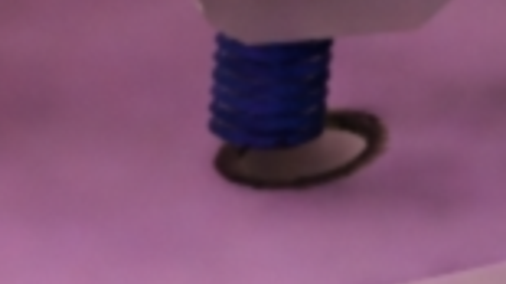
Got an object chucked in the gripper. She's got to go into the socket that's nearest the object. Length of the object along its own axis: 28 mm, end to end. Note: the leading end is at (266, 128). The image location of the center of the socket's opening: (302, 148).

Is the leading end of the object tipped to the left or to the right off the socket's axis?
Left
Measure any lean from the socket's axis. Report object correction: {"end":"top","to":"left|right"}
{"end":"top","to":"left"}
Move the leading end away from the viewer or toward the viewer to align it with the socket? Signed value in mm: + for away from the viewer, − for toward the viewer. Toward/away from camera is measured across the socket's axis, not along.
3.6
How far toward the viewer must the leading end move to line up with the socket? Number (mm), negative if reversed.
-3.6
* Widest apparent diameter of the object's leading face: 117 px
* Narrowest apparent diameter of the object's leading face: 46 px
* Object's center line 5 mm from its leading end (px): (272, 62)
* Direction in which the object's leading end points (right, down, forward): [-0.11, 0.89, 0.45]
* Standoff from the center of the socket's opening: 3.6 mm
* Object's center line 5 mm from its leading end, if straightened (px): (255, 63)
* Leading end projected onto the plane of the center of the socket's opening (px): (274, 174)
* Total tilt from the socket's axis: 14 degrees
